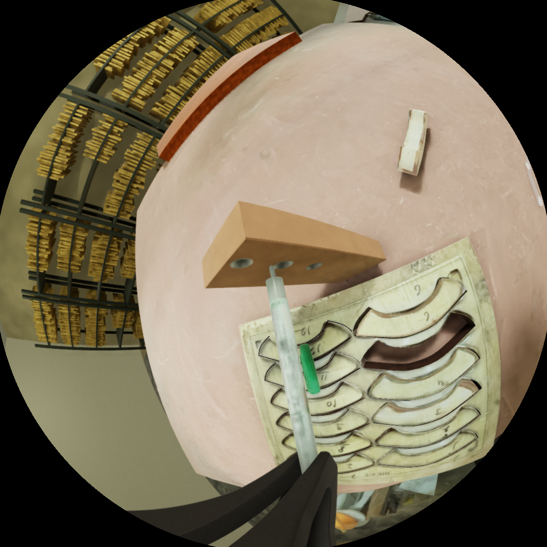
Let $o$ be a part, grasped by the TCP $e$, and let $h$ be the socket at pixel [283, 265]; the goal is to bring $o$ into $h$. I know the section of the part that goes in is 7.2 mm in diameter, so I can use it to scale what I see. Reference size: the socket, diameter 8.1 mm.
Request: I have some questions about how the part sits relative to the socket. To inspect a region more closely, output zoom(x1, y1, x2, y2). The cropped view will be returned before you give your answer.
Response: zoom(200, 240, 310, 350)
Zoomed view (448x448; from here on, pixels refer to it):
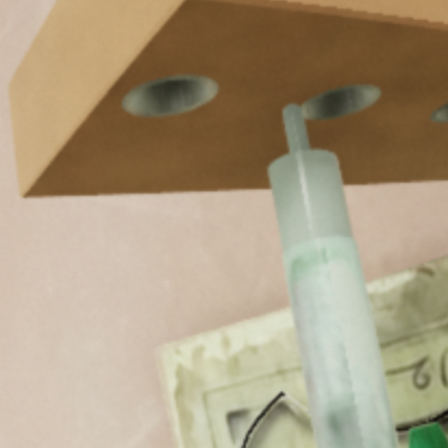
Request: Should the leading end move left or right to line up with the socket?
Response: Right
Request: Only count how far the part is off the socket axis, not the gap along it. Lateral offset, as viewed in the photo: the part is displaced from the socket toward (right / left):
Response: Left
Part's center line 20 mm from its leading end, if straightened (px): [335, 286]
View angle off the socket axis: 70.2°
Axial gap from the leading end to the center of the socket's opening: 1.9 mm
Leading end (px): [291, 104]
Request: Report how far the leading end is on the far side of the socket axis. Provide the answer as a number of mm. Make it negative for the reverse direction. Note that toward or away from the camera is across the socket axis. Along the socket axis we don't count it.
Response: -8.6
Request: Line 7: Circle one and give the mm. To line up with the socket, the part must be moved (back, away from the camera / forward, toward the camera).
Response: Back, away from the camera, 8.6 mm
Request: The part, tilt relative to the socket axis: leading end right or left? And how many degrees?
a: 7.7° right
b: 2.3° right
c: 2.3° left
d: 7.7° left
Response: b
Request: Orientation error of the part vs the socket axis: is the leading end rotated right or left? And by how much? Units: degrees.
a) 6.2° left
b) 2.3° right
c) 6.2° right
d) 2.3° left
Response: b
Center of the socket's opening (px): [339, 102]
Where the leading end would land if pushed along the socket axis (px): [287, 88]
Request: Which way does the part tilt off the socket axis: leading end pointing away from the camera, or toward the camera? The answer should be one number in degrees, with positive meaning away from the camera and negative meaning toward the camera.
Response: 7.8
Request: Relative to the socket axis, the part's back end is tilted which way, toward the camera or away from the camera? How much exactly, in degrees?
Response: 7.8° toward
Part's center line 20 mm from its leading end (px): [325, 283]
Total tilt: 8.1°
